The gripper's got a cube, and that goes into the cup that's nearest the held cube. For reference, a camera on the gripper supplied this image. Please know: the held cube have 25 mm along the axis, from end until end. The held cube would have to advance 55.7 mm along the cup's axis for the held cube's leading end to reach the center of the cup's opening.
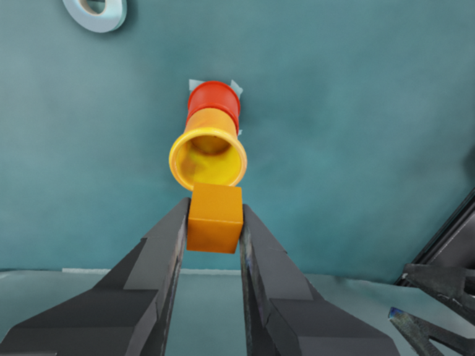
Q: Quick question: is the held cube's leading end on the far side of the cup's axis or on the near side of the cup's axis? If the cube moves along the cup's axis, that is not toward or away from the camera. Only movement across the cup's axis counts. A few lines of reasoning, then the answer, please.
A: Leading end at [215, 200], cup at [208, 165]
Gap along the axis ≈ 55.7 mm
Pushed straight in, it lands at [217, 151]
Its miss has a component of 14.8 px to the near side
Scale that way ≈ 1.15 px/mm
Offset = 14.8 / 1.15 = 12.9 mm
Answer: Near side
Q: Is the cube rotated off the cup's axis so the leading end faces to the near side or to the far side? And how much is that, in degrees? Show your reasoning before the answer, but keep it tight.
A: If it were straight, the cube would be seen about 40° from end-on
It's seen about 45° from end-on
Its rear end leans 45 - 40 = 5° to the far side, so its leading end points to the near side
Answer: 5° to the near side
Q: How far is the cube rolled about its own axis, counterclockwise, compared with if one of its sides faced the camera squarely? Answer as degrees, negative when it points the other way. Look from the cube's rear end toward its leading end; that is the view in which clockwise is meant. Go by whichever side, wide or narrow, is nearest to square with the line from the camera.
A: -4
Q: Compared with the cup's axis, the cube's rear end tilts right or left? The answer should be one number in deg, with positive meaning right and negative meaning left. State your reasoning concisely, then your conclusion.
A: Leading end at [215, 200]
20 mm back along its center line: [213, 229]
If it were straight, that would be at [214, 227]
The difference has a component of 0.6 px left
At about 2.07 px/mm, that's 0.6 / 2.07 = 0.3 mm
Its rear end leans asin(0.3 / 20) = 1° that way, so its leading end points right
Answer: -1
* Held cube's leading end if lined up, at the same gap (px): [203, 217]
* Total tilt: 5°
